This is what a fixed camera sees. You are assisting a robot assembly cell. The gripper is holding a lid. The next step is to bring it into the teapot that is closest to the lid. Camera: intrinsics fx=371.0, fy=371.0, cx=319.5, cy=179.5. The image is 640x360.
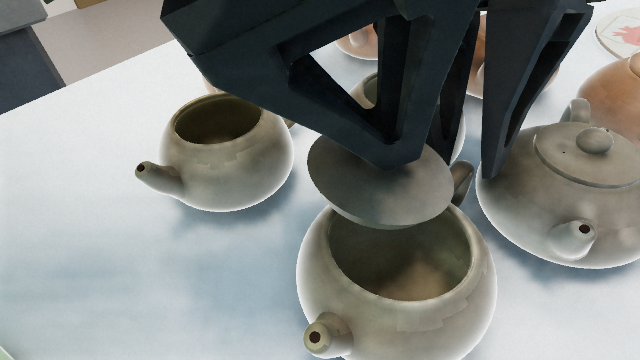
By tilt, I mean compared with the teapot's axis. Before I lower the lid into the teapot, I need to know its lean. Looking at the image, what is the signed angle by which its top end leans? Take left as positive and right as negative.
-9°
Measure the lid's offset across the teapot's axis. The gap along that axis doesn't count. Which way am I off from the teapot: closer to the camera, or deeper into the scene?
Deeper into the scene.
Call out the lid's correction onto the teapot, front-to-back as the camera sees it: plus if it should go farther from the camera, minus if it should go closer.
-20.6 mm
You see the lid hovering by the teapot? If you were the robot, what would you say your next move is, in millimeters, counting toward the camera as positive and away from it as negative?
+20.6 mm
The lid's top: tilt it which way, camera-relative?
Toward the camera.
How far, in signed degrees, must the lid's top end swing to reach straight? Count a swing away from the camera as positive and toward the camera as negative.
-3°
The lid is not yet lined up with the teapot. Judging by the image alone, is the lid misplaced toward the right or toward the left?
Toward the left
